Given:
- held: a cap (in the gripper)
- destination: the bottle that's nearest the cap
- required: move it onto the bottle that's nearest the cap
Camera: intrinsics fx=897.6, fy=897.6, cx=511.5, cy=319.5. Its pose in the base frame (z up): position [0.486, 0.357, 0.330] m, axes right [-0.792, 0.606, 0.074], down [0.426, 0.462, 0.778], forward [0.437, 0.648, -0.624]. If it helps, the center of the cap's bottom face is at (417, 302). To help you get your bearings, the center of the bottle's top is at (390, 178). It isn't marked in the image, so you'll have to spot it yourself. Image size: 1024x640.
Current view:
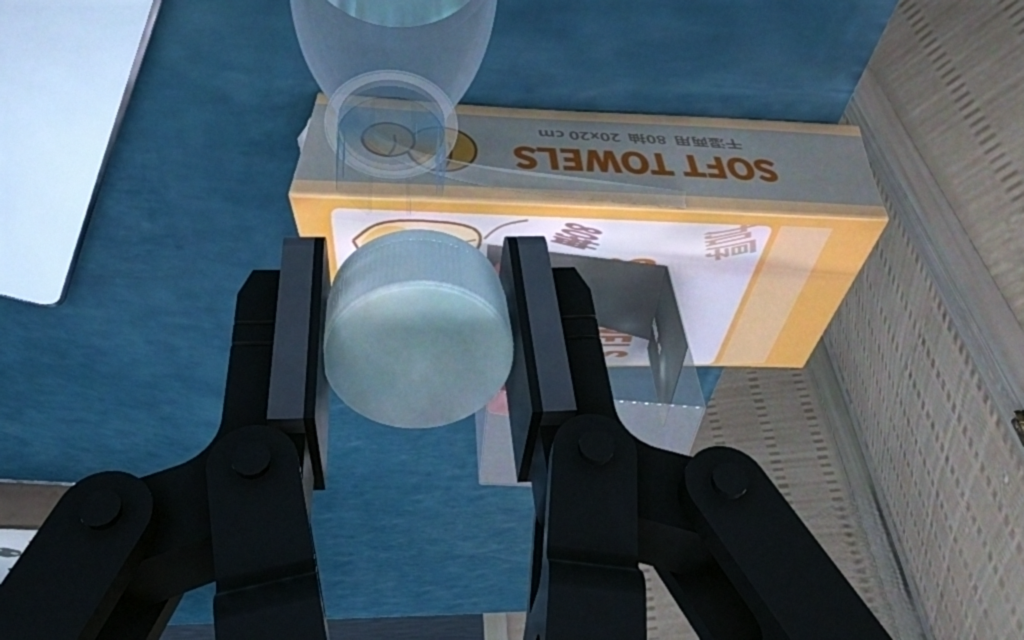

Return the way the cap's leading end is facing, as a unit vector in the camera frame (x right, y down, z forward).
[-0.11, -0.60, 0.79]
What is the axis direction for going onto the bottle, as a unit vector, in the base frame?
[0.00, 0.00, -1.00]
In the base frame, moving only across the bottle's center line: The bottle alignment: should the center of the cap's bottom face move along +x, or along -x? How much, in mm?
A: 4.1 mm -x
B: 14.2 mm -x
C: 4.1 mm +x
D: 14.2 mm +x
D
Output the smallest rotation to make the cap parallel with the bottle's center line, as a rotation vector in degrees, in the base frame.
[-10, 10, 0]
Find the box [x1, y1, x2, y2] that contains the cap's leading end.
[329, 228, 502, 368]
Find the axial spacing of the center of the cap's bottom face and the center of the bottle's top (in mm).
48.9
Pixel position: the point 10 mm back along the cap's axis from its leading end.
(418, 337)
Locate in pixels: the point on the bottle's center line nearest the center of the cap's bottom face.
(388, 353)
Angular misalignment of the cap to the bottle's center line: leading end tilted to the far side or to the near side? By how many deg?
14 degrees to the far side
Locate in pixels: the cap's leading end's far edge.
(416, 368)
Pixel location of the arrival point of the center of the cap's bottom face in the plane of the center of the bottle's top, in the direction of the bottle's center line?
(415, 125)
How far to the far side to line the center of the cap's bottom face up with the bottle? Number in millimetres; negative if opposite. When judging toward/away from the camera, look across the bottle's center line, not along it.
+15.1
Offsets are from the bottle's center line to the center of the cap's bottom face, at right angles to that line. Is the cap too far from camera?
No
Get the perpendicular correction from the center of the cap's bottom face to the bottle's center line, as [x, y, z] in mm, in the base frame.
[14.2, 7.5, 0.0]
